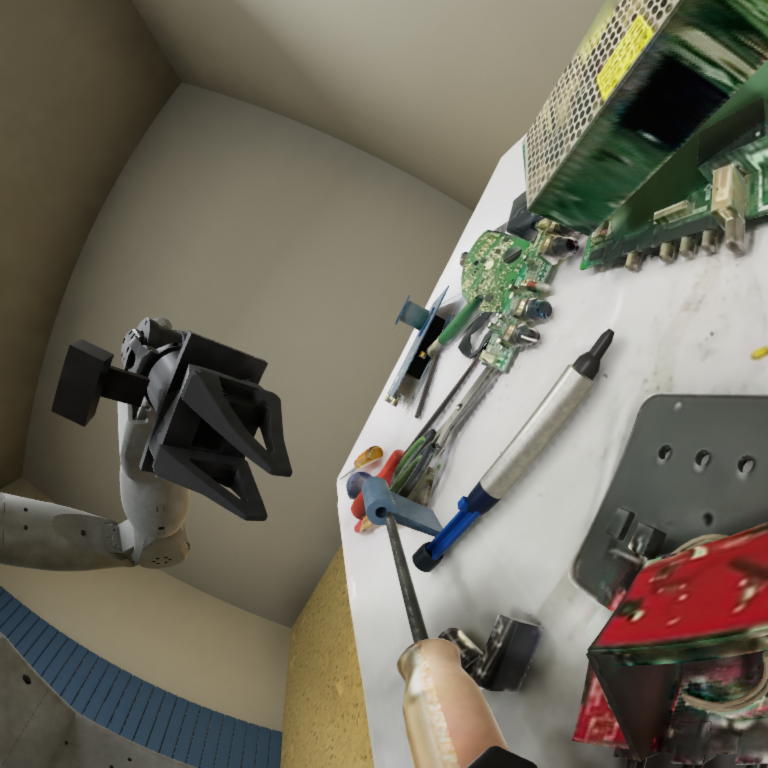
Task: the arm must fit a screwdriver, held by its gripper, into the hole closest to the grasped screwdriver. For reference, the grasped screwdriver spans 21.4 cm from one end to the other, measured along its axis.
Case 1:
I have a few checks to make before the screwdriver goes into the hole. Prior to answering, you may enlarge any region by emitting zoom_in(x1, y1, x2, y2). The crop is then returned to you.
zoom_in(350, 470, 450, 570)
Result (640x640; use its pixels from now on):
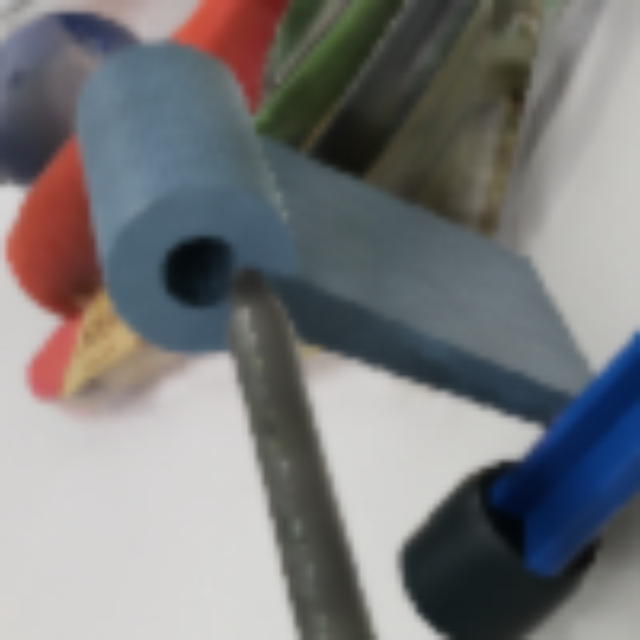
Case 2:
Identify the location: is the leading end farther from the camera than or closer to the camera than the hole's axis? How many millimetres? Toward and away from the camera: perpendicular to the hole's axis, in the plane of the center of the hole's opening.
Farther, 1.9 mm
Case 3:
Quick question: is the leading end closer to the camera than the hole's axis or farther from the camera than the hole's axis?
Farther
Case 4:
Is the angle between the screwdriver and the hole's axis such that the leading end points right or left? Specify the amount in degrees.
0°
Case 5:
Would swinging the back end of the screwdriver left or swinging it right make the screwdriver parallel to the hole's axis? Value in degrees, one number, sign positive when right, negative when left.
0
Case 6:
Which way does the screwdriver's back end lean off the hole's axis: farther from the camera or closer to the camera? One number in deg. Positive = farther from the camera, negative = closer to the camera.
-1
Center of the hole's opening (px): [202, 272]
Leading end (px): [246, 279]
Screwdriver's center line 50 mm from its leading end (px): [322, 538]
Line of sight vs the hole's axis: 28°
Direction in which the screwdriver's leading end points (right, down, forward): [-0.11, -0.12, 0.99]
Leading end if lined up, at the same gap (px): [202, 274]
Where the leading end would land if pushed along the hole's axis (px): [245, 277]
